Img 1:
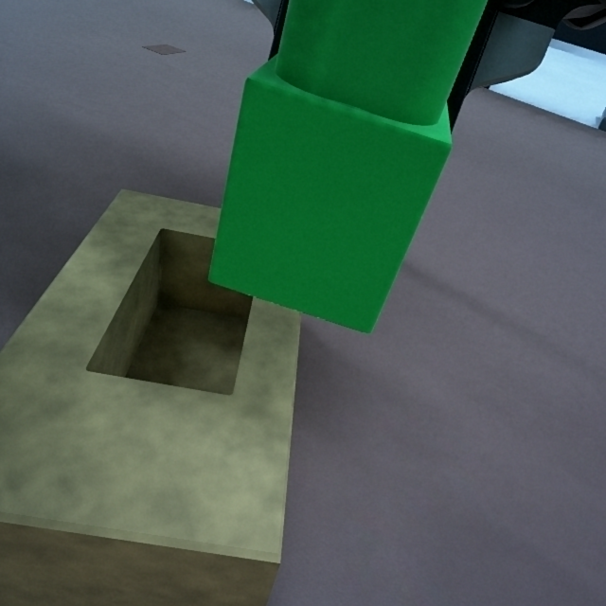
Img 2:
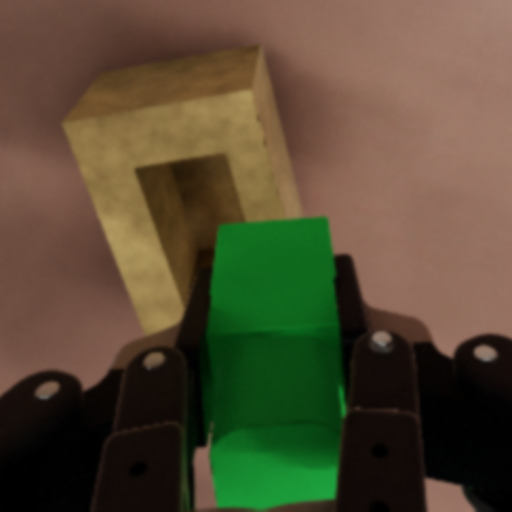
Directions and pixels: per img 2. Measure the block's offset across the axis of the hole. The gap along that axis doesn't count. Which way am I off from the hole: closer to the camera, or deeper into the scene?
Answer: Closer to the camera.
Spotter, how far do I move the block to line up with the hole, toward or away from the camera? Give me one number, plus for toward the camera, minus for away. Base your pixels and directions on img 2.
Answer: -4.5 mm
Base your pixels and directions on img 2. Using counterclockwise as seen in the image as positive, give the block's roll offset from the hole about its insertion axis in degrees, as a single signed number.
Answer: -8
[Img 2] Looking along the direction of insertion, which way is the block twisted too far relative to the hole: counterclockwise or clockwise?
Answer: clockwise
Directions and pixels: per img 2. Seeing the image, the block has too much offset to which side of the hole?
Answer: The right
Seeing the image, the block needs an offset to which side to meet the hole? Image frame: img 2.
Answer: The left
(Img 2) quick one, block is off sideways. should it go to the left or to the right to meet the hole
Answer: to the left
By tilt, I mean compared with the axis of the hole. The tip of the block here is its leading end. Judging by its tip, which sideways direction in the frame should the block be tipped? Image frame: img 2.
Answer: Right
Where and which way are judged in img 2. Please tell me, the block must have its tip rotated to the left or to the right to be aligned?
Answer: To the right.
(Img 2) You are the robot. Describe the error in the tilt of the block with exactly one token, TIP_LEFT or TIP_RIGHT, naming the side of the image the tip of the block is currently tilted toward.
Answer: TIP_LEFT
